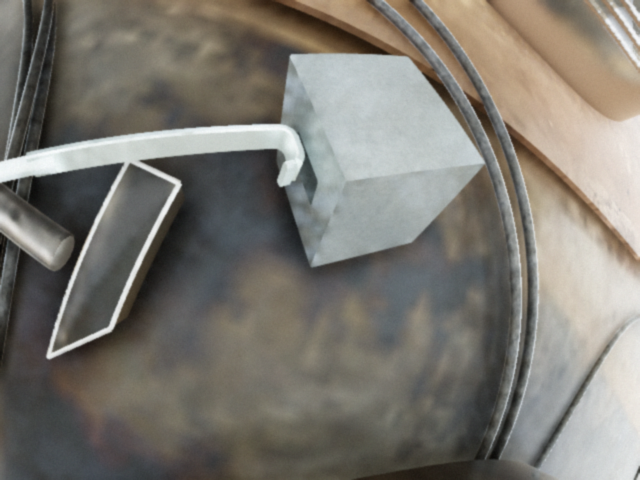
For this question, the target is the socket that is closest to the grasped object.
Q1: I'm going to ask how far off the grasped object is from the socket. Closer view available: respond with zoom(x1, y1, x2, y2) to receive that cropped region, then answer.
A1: zoom(100, 10, 420, 330)
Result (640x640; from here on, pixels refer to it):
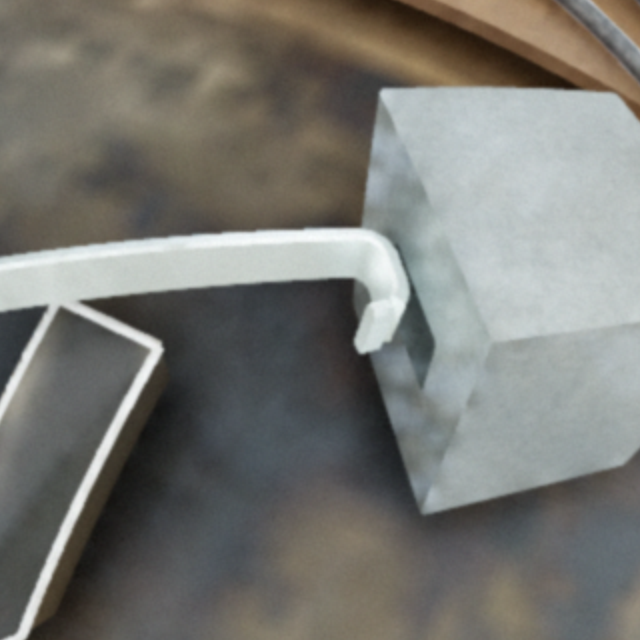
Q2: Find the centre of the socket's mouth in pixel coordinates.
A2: (408, 315)
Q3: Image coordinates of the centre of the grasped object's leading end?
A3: (395, 287)
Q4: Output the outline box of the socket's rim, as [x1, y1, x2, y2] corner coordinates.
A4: [386, 240, 436, 393]
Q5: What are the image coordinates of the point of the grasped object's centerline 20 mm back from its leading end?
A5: (245, 296)
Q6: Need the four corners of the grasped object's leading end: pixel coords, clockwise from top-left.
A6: (392, 233), (418, 302), (399, 342), (376, 274)
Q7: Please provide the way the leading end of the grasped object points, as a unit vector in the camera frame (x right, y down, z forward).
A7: [0.90, -0.14, 0.41]
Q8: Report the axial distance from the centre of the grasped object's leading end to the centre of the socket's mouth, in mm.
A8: 2.7 mm
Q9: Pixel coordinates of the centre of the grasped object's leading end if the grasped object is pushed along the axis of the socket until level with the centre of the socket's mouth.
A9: (415, 284)
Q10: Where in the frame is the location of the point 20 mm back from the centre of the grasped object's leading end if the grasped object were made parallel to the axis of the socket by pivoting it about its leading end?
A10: (245, 311)
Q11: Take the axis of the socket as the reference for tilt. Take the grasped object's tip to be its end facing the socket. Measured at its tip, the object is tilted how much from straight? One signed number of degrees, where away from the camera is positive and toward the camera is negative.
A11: +7°
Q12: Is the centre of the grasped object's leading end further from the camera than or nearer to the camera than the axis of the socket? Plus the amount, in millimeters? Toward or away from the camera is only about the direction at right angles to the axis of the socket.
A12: nearer, 5.0 mm
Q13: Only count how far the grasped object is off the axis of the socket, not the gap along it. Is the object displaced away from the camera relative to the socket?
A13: No
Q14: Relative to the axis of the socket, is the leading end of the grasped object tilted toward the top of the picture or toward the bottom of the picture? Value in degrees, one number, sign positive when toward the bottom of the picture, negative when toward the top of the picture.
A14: 5
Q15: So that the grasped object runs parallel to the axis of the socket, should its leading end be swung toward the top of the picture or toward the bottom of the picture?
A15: up
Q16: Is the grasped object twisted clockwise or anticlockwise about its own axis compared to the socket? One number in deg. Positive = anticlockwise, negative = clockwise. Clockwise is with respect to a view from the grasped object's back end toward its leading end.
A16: -1
